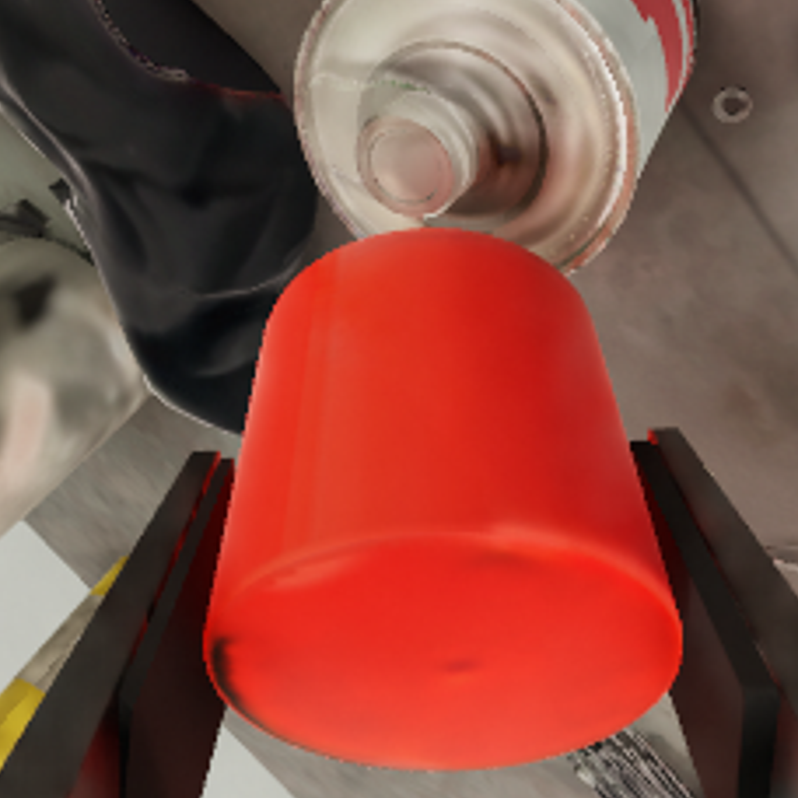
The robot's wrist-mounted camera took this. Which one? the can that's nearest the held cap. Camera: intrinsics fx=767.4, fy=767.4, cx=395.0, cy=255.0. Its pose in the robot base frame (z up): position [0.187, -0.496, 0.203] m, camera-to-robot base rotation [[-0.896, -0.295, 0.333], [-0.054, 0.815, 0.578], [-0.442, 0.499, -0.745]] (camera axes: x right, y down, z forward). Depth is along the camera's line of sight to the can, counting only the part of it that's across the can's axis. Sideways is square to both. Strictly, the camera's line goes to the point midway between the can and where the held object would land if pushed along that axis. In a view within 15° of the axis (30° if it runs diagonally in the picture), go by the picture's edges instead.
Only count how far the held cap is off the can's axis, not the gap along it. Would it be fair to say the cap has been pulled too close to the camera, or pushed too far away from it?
pushed
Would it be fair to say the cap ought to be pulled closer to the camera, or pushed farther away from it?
pulled
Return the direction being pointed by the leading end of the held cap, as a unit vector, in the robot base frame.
[0.44, 0.00, -0.90]
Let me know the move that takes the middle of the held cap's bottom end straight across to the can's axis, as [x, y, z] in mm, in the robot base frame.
[17.6, -21.8, 0.0]
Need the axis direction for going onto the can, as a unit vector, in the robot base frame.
[0.00, 0.00, -1.00]
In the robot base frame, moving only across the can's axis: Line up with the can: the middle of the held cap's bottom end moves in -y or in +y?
-y
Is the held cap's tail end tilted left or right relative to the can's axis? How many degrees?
right, 23°
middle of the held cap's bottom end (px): (429, 366)
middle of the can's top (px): (403, 168)
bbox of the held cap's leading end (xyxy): [262, 227, 596, 473]
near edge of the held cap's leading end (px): (522, 246)
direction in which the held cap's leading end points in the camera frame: [0.01, -0.58, 0.81]
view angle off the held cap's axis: 44°
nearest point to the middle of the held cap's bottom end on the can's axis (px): (340, 229)
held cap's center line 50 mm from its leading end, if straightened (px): (259, 617)
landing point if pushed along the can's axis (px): (478, 292)
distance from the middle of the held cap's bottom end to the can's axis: 28.0 mm
